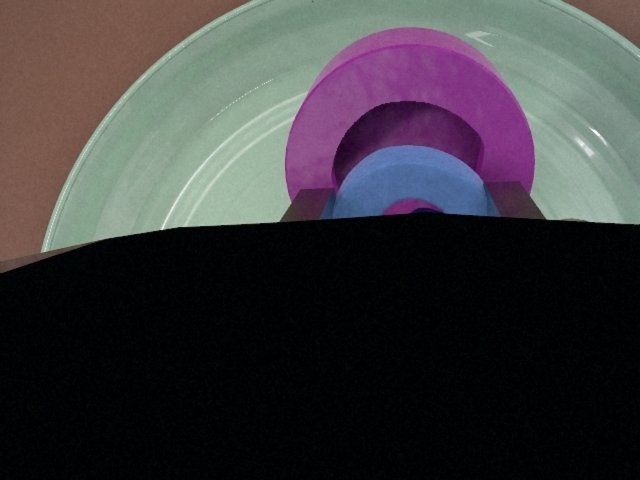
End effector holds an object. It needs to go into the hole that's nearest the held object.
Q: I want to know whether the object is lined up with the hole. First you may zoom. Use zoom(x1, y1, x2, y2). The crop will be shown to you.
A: zoom(260, 80, 560, 380)
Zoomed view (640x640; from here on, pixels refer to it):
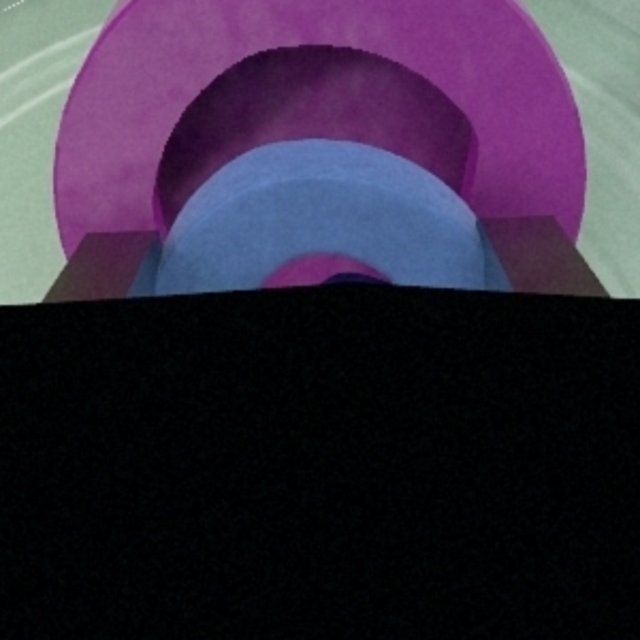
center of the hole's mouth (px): (314, 195)
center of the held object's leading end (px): (318, 286)
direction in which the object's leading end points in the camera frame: [0.10, -0.39, 0.92]
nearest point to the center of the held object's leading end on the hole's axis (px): (315, 229)
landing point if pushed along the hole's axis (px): (317, 250)

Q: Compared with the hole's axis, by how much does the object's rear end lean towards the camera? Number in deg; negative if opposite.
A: 0

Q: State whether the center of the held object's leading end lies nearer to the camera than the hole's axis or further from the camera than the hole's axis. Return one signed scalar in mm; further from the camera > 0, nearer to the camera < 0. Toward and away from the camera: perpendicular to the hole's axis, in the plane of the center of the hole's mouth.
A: 6
